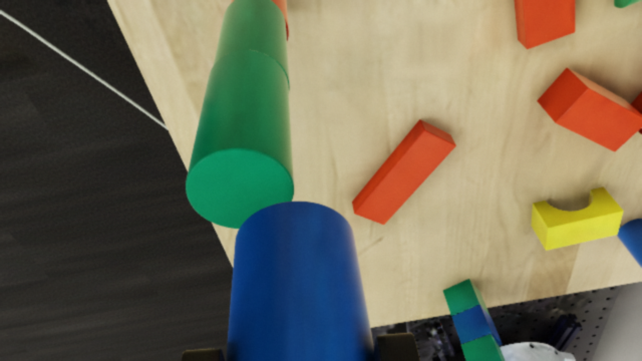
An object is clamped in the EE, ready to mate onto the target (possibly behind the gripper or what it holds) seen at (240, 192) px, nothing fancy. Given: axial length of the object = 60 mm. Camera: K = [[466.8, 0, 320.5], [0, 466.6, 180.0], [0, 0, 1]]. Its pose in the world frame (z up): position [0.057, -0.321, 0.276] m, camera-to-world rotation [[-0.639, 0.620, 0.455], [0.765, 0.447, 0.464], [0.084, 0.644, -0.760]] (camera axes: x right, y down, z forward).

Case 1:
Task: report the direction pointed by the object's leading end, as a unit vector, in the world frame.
[-0.01, 0.00, -1.00]
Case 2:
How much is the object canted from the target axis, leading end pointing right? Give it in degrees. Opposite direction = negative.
0
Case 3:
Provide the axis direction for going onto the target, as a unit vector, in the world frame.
[0.00, 0.00, -1.00]
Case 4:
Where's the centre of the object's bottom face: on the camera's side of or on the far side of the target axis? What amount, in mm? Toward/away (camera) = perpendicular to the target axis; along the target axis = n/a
0.7 mm to the far side
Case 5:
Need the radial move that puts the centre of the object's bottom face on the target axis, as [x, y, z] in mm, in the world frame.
[7.7, -12.0, 0.0]
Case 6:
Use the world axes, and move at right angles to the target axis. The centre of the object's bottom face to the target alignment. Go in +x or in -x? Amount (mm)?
7.7 mm +x
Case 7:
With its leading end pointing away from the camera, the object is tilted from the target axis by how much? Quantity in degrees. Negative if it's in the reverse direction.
-1
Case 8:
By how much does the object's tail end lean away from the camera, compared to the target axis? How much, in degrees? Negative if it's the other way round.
1
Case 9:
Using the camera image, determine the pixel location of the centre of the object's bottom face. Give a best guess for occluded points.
[295, 242]
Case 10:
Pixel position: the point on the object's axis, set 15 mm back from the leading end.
[297, 293]
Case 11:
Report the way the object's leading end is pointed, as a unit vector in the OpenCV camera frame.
[-0.08, -0.65, 0.75]
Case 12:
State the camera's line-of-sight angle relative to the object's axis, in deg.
48
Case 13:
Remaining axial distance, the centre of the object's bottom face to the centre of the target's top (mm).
18.0 mm
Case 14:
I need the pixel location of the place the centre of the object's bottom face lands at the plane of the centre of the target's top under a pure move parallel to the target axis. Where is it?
[292, 194]
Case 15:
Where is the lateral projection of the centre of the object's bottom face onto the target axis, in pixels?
[237, 241]
